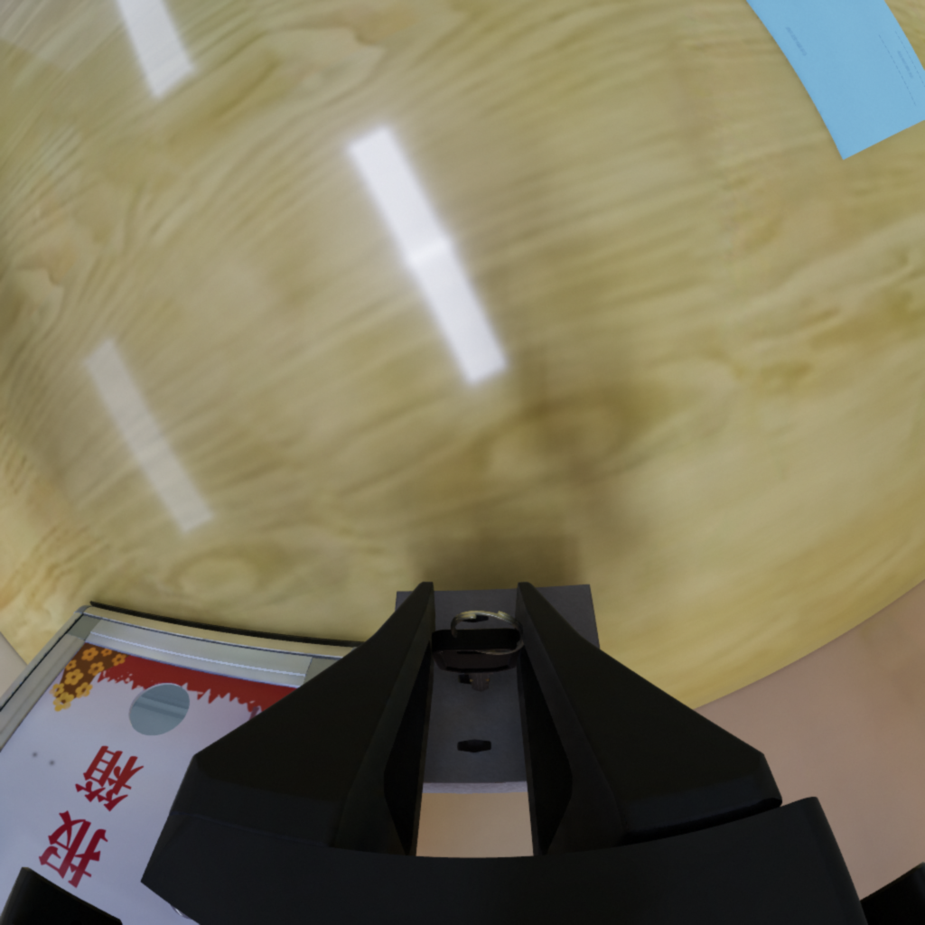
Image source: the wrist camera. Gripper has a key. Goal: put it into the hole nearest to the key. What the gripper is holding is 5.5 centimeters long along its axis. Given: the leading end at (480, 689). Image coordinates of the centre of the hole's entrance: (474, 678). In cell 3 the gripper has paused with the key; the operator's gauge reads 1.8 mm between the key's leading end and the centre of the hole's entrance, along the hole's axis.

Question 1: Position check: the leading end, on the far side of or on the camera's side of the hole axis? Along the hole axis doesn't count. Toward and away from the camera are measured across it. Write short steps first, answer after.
Leading end at (480, 689), hole at (474, 678)
Gap along the axis ≈ 1.8 mm
Pushed straight in, it lands at (480, 691)
Its miss has a component of 13.6 px towards the camera
Scale that way ≈ 2.92 px/mm
Offset = 13.6 / 2.92 = 4.7 mm
Answer: Camera's side
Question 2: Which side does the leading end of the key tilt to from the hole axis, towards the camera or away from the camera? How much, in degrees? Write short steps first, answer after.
If it were straight, the key would be seen about 18° from end-on
It's seen about 16° from end-on
Its back end leans 18 - 16 = 2° towards the camera, so its leading end points away from the camera
Answer: 2° away
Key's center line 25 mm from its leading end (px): (477, 664)
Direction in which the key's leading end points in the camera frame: [0.06, 0.69, 0.72]
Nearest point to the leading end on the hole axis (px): (473, 676)
